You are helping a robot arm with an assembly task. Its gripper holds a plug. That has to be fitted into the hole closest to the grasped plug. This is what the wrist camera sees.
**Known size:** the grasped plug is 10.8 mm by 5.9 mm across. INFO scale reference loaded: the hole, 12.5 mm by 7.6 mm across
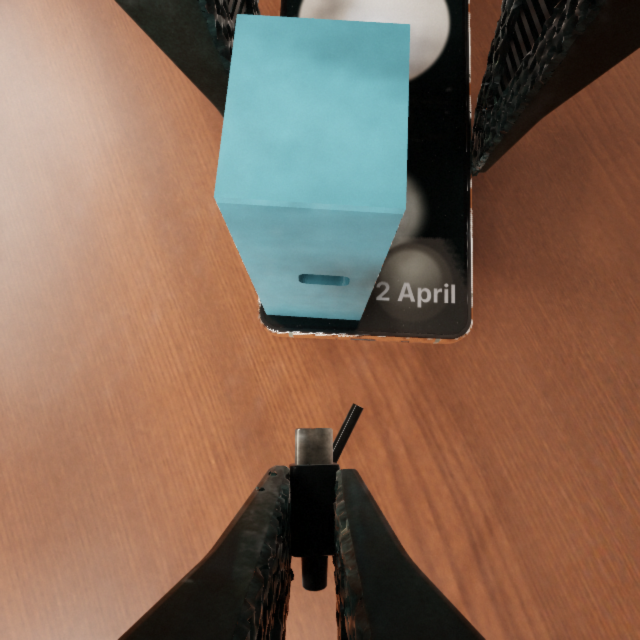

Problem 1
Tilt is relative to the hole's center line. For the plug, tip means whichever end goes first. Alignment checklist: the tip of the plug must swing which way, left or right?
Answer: right

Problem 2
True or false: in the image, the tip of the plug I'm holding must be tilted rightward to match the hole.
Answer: True

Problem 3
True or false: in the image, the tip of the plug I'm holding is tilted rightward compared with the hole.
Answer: False

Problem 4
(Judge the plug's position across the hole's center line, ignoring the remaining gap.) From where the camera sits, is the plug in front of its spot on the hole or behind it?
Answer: in front
